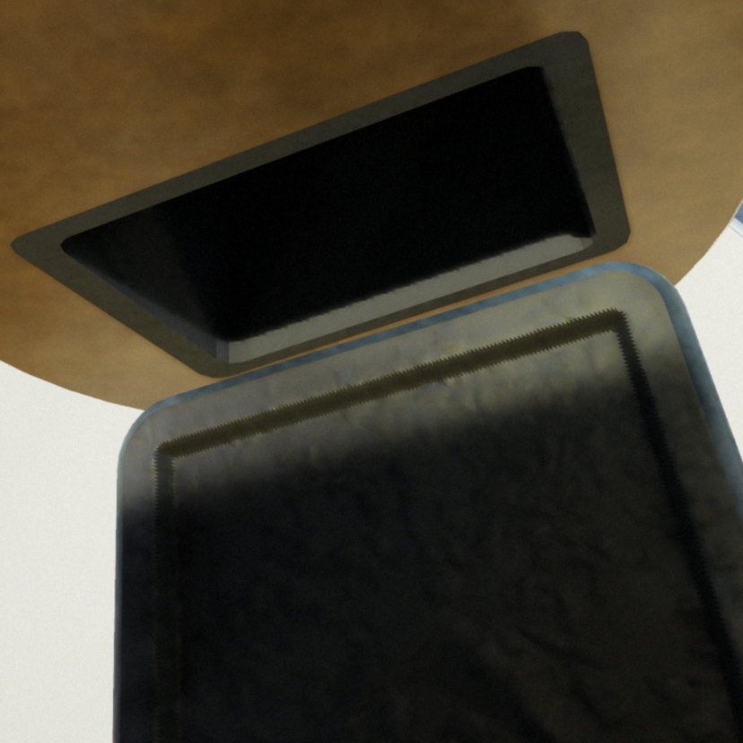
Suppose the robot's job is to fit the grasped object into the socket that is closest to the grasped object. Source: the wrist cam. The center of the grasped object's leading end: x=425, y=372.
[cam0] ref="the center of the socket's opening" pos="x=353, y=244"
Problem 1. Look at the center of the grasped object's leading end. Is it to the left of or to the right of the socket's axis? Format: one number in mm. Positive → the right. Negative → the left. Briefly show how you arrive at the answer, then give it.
Leading end at x=425, y=372, socket at x=353, y=244
Gap along the axis ≈ 17.6 mm
Pushed straight in, it lands at x=402, y=236
Its miss has a component of 50.0 px to the right
Scale that way ≈ 8.86 px/mm
Offset = 50.0 / 8.86 = 5.6 mm
Final answer: 5.6
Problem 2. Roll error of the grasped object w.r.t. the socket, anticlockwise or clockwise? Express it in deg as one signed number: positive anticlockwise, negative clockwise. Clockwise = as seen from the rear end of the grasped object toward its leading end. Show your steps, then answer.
Across its leading end, its midline runs from x=222, y=433 to x=652, y=304
Matched to the socket, that would run from x=221, y=433 to x=652, y=305
So it's rolled about 1° anticlockwise
Final answer: 1
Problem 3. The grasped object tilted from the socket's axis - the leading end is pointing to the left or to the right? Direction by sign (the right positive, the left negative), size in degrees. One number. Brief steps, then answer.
Leading end at x=425, y=372
30 mm back along its center line: x=488, y=708
If it were straight, that would be at x=480, y=709
The difference has a component of 9.7 px to the right
At about 12.4 px/mm, that's 9.7 / 12.4 = 0.8 mm
Its rear end leans asin(0.8 / 30) = 2° that way, so its leading end points to the left
Final answer: -2
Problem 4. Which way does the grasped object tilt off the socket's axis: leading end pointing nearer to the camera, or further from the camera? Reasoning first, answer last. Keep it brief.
If it were straight, the grasped object would be seen about 63° from end-on
It's seen about 70° from end-on
Its rear end leans 70 - 63 = 7° further from the camera, so its leading end points nearer to the camera
Final answer: nearer
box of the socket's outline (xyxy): [52, 57, 600, 367]
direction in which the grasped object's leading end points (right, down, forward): [-0.19, -0.87, 0.45]
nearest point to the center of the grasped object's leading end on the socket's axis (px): x=369, y=382
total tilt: 7°
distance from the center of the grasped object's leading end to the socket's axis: 5.6 mm
